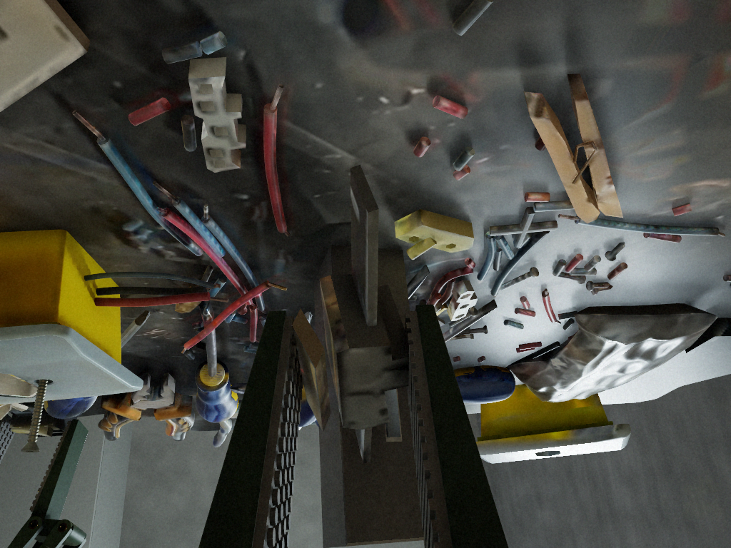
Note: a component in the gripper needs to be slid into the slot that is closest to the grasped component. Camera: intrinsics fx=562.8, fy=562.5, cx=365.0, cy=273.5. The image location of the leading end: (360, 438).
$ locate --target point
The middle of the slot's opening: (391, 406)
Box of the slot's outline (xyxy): [382, 378, 400, 437]
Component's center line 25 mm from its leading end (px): (359, 392)
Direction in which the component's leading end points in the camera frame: [0.01, 0.75, 0.66]
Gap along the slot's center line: 12.4 mm
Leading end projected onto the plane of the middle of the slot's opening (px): (351, 444)
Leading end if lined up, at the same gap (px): (401, 398)
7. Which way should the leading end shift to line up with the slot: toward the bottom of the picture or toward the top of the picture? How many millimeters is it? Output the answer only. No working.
14.4 mm up
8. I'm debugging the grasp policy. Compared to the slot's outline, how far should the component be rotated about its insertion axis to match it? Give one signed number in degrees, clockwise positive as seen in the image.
5°
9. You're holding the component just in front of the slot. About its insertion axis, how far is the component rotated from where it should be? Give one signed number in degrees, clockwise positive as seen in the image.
-5°
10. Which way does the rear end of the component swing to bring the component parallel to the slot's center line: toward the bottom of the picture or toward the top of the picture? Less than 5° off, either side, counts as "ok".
Down
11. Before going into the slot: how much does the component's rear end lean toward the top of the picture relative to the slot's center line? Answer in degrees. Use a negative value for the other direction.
22
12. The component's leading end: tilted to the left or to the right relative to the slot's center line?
Right
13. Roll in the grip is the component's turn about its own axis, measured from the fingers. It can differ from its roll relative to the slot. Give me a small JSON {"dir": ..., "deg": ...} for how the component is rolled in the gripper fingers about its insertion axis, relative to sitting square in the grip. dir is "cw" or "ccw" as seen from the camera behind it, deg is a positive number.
{"dir": "ccw", "deg": 11}
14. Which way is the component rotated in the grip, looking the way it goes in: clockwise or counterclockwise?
counterclockwise
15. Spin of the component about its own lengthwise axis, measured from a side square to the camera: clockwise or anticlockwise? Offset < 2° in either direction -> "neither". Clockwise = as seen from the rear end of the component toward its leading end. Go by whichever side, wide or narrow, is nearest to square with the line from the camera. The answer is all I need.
Anticlockwise
